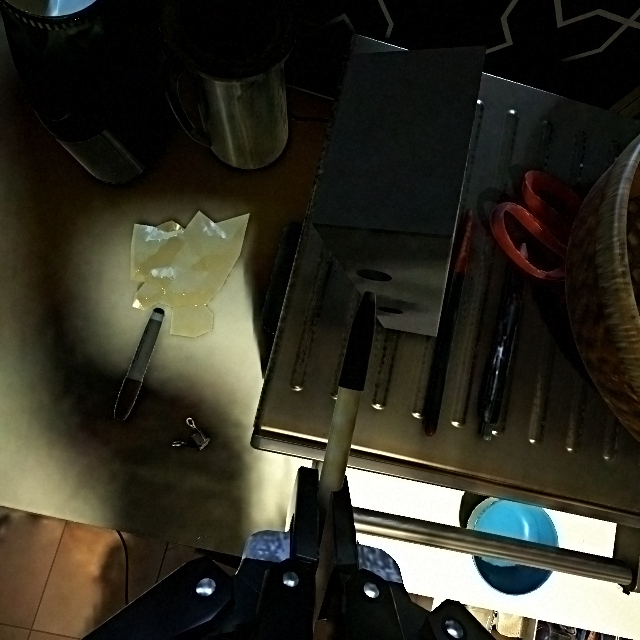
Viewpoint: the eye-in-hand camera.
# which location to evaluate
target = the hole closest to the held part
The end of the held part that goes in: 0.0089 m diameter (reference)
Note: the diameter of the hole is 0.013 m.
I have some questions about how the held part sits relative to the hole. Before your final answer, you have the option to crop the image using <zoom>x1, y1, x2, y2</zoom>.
<zoom>310, 240, 440, 370</zoom>
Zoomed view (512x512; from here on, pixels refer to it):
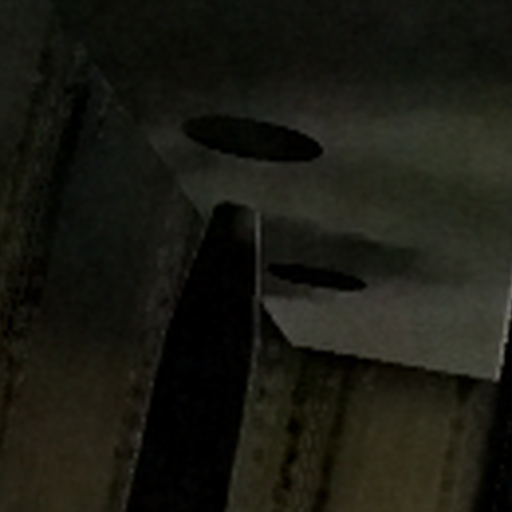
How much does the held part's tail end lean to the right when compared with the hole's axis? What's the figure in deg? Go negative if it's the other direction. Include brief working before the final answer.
Leading end at [237, 207]
20 mm back along its center line: [192, 427]
If it were straight, that would be at [192, 426]
The difference has a component of 0.1 px to the left
At about 11.51 px/mm, that's 0.1 / 11.51 = 0.0 mm
Its tail end leans asin(0.0 / 20) = 0° that way
Final answer: 0
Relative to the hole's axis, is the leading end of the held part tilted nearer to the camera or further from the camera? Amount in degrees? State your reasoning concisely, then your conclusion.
If it were straight, the held part would be seen about 77° from end-on
It's seen about 79° from end-on
Its tail end leans 79 - 77 = 2° further from the camera, so its leading end points nearer to the camera
Final answer: 2° nearer
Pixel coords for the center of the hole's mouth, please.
[250, 139]
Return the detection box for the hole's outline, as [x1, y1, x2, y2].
[180, 115, 322, 162]
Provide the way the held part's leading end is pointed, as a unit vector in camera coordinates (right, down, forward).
[0.21, -0.97, 0.10]
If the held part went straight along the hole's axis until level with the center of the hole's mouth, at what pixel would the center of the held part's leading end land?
[252, 134]
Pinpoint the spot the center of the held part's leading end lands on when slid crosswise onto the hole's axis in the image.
[236, 211]
